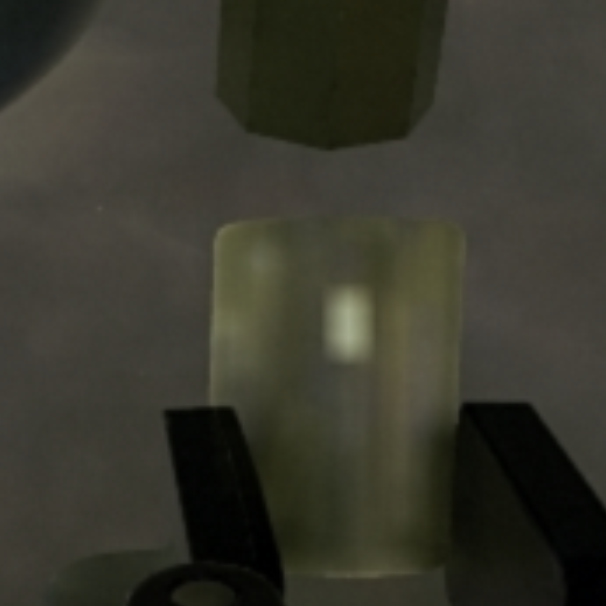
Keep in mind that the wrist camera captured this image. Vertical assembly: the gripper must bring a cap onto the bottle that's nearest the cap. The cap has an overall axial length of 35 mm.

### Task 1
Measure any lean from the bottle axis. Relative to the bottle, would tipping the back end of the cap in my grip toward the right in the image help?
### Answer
No

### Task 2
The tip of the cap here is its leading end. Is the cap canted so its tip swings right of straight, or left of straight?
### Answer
Left

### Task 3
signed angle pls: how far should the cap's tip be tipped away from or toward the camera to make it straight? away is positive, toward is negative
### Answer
-34°

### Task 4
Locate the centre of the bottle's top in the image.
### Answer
(323, 99)

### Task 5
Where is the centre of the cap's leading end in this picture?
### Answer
(338, 224)

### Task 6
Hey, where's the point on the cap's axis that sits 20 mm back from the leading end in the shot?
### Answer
(336, 421)

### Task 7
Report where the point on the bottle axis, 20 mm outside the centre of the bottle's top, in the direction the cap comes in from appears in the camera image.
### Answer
(306, 275)

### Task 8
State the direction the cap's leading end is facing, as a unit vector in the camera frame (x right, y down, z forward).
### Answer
[0.01, -1.00, -0.05]

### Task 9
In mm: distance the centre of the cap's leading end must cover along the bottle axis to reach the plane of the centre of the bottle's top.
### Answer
14 mm

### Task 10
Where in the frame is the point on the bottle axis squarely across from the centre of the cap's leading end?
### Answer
(311, 222)

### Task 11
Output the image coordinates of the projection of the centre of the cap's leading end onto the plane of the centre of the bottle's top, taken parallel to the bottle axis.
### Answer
(352, 101)
